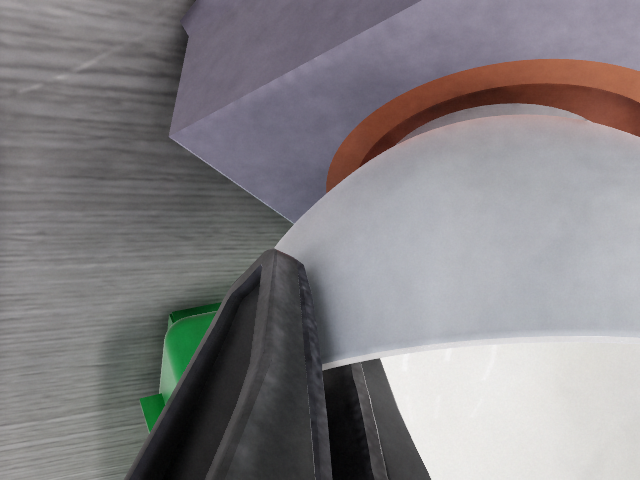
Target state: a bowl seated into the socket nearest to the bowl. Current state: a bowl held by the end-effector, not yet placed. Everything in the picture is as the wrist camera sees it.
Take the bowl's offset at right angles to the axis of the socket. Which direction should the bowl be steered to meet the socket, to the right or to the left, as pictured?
It should be steered to the right.
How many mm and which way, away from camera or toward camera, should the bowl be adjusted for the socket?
8 mm away from the camera.
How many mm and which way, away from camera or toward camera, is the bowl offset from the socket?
8 mm toward the camera.
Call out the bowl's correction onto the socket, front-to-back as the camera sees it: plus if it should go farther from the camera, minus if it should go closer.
+8 mm
